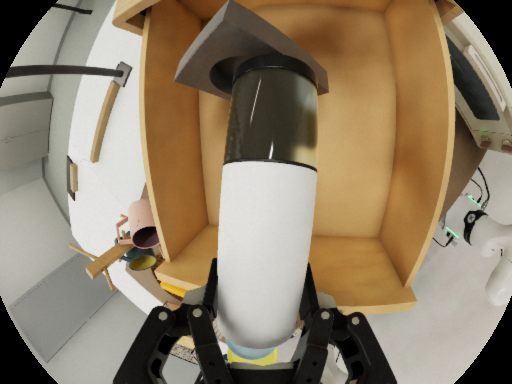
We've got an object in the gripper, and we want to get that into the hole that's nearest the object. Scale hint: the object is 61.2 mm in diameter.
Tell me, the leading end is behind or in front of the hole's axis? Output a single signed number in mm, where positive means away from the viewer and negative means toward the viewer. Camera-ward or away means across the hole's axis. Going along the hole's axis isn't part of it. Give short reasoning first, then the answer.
Leading end at [275, 80], hole at [246, 79]
Gap along the axis ≈ 10.5 mm
Pushed straight in, it lands at [276, 70]
Its miss has a component of 12.5 px toward the viewer
Scale that way ≈ 0.72 px/mm
Offset = 12.5 / 0.72 = 17.4 mm
Final answer: -17.4
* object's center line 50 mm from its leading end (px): [271, 143]
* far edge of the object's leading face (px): [271, 99]
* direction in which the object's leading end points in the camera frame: [0.08, -1.00, 0.03]
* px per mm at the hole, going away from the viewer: 0.7
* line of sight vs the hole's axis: 55°
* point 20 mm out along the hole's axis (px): [243, 99]
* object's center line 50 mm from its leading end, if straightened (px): [271, 143]
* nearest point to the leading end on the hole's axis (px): [244, 89]
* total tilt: 0°
